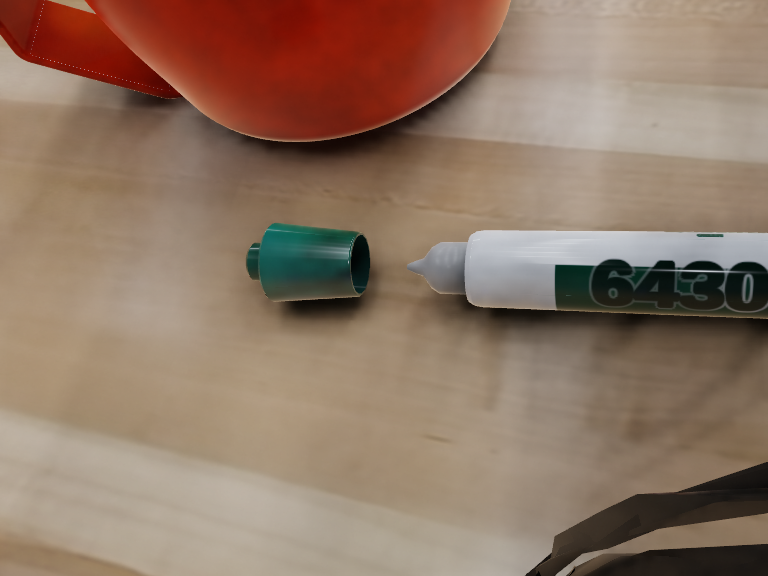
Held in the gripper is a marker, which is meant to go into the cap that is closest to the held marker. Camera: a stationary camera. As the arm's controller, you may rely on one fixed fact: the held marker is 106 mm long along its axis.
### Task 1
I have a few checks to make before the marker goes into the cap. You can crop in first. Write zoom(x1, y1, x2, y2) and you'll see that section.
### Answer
zoom(230, 40, 580, 390)
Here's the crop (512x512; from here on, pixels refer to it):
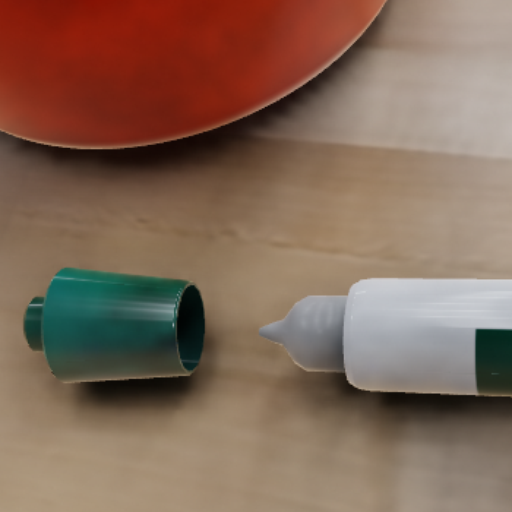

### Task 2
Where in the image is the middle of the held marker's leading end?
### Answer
(259, 331)

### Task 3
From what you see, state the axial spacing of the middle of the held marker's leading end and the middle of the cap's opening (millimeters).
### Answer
12 mm

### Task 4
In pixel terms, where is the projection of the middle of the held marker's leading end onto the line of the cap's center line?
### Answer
(260, 329)

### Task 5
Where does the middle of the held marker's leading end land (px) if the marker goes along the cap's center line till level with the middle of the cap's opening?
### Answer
(190, 330)

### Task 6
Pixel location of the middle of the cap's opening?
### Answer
(191, 328)

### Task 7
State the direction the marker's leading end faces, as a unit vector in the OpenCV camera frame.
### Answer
[-0.96, -0.03, 0.29]

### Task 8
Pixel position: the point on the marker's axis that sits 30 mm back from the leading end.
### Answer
(450, 336)

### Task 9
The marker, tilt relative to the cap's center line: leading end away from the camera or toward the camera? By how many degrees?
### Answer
0°

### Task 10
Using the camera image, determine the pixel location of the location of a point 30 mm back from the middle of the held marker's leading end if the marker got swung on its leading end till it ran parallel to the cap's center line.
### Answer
(450, 336)

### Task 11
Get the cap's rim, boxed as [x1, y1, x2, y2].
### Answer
[176, 284, 204, 371]
